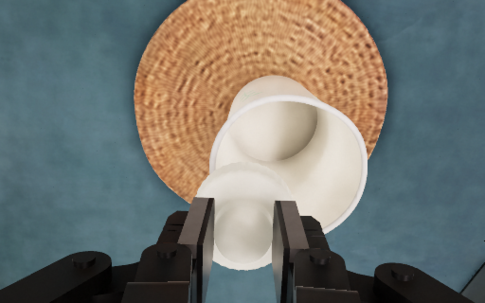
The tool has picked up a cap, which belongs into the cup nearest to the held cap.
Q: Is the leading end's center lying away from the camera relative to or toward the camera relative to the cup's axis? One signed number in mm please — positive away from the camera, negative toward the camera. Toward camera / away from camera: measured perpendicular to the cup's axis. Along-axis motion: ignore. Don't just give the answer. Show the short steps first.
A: Leading end at [243, 210], cup at [288, 173]
Gap along the axis ≈ 34.7 mm
Pushed straight in, it lands at [240, 173]
Its miss has a component of 10.1 px toward the camera
Scale that way ≈ 2.01 px/mm
Offset = 10.1 / 2.01 = 5.0 mm
Final answer: -5.0

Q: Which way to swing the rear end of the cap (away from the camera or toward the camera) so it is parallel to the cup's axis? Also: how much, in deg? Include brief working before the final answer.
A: If it were straight, the cap would be seen about 29° from end-on
It's seen about 17° from end-on
Its rear end leans 29 - 17 = 12° toward the camera, so its leading end points away from the camera
Final answer: Away, 12°

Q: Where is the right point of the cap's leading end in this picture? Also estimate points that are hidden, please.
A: [293, 200]

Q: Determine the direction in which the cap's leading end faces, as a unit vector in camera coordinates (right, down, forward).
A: [0.01, -0.18, 0.98]

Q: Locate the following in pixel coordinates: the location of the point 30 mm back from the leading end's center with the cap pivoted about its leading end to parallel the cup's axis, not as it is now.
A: [248, 255]

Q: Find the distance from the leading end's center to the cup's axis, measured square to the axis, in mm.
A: 21.8 mm
